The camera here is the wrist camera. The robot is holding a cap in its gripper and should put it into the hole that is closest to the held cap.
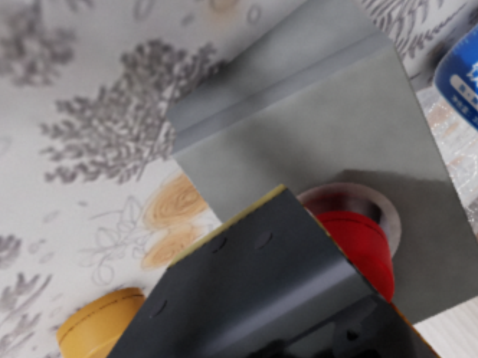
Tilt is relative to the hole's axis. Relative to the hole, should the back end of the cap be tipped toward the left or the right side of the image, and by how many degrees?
Toward the right side, 10 degrees
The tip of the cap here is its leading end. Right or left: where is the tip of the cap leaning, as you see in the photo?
right
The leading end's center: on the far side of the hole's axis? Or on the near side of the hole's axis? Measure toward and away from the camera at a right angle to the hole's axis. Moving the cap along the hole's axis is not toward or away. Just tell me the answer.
Far side
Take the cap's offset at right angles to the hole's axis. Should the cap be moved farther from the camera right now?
No
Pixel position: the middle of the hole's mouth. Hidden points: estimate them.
(335, 239)
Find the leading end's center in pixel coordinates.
(340, 248)
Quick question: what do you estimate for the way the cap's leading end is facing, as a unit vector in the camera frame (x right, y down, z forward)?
[0.05, -0.44, 0.90]
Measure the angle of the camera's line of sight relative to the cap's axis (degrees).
43
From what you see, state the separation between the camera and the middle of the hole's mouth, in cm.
15.5 cm
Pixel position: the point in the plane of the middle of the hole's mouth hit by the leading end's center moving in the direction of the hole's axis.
(338, 242)
